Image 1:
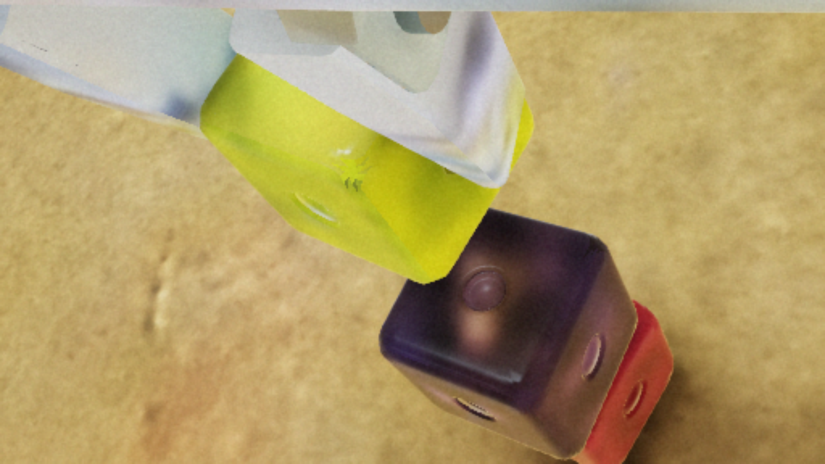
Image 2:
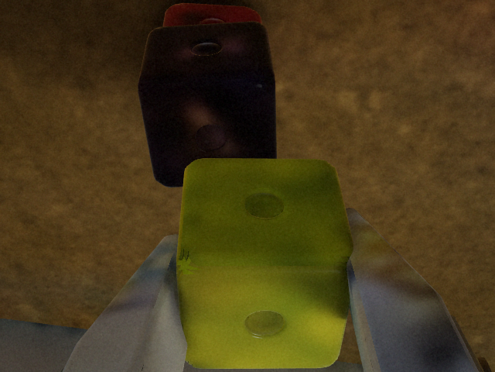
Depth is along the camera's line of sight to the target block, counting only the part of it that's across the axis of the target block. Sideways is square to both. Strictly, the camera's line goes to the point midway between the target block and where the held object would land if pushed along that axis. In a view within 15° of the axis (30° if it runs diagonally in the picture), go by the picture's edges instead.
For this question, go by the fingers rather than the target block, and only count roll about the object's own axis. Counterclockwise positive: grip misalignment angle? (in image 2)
-12°

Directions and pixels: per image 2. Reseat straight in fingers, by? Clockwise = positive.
-12°

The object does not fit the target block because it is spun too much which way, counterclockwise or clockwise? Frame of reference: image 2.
clockwise

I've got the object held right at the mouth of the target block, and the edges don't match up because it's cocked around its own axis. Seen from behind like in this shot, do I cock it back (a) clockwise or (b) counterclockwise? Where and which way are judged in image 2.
b

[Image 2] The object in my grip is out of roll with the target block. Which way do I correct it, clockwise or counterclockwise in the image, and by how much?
Counterclockwise, by 4°.

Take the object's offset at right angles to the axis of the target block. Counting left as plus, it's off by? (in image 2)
-11.5 mm

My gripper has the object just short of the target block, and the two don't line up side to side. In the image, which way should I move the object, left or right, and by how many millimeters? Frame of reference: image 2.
Left, 11.5 mm

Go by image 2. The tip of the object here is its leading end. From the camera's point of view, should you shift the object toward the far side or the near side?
The near side

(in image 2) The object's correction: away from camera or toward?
Toward the camera.
